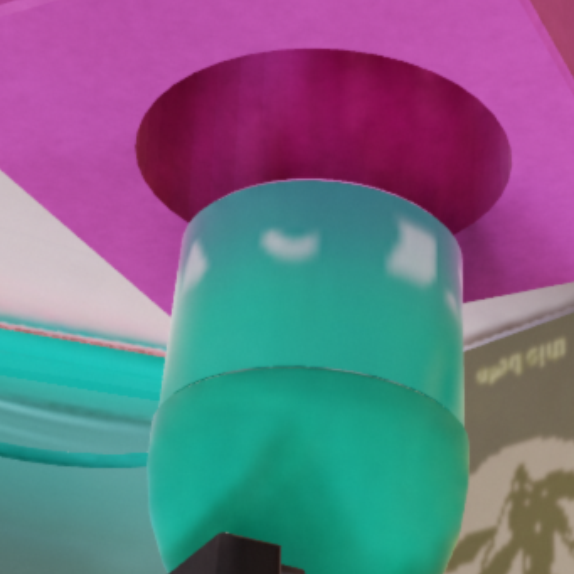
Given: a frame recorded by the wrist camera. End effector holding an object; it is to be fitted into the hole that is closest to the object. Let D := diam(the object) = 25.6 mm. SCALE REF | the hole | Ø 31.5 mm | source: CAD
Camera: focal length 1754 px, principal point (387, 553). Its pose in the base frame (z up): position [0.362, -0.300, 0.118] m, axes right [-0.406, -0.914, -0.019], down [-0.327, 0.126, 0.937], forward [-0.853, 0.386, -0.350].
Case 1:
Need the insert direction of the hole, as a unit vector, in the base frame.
[0.00, 0.00, -1.00]

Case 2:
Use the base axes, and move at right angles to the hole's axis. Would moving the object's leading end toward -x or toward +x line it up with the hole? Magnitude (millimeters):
+x, 2.5 mm

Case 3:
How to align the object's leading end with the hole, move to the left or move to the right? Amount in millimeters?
Left, 0.1 mm

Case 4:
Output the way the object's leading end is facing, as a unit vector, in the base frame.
[-0.01, -0.02, -1.00]

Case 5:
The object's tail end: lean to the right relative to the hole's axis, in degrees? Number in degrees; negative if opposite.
-1

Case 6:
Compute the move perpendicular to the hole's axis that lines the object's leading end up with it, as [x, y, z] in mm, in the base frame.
[2.5, -1.1, 0.0]

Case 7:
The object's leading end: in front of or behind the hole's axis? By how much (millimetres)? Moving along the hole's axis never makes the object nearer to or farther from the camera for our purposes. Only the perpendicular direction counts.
Behind, 2.8 mm

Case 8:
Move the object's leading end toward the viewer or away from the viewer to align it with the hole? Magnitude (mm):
Toward, 2.8 mm

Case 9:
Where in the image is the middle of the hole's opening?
(324, 164)

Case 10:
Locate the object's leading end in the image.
(322, 250)

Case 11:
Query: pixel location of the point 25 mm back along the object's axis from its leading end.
(305, 526)

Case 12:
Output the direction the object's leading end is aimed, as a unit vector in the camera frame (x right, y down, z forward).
[0.04, -0.94, 0.35]

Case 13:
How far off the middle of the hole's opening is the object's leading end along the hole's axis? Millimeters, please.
6.6 mm

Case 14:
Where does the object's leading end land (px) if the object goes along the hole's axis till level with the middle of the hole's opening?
(325, 182)
